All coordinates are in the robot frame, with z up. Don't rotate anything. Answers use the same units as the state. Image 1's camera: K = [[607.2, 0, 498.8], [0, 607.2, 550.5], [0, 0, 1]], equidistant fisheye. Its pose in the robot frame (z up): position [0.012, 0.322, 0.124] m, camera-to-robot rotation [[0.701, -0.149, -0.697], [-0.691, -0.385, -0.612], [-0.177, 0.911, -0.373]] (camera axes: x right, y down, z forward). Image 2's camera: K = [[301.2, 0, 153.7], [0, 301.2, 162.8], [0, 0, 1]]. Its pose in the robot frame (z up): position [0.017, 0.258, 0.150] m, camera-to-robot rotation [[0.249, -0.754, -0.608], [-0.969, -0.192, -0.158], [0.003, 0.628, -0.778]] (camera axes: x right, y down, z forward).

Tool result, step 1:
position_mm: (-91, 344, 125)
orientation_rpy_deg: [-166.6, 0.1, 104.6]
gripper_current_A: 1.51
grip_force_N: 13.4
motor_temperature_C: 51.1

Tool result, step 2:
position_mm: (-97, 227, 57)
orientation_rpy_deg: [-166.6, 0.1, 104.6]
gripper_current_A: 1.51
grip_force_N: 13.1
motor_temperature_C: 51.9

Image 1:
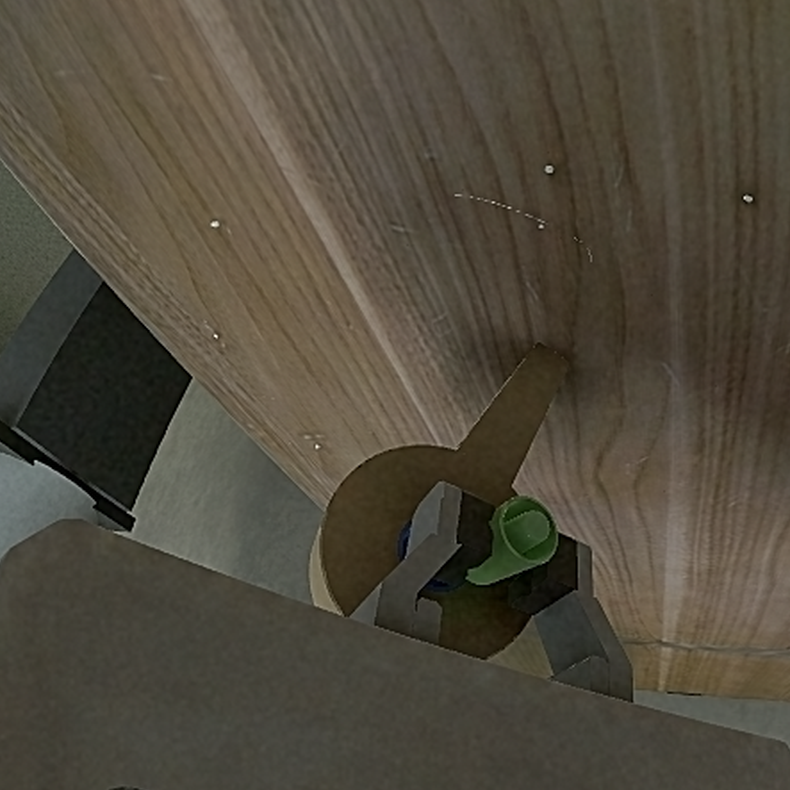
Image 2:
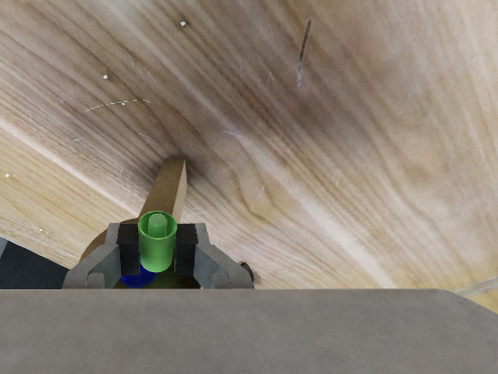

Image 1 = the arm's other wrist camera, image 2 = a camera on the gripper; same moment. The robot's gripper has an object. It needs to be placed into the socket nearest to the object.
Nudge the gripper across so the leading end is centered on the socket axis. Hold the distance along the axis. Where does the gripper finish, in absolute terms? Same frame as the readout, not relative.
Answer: (-101, 236, 57)
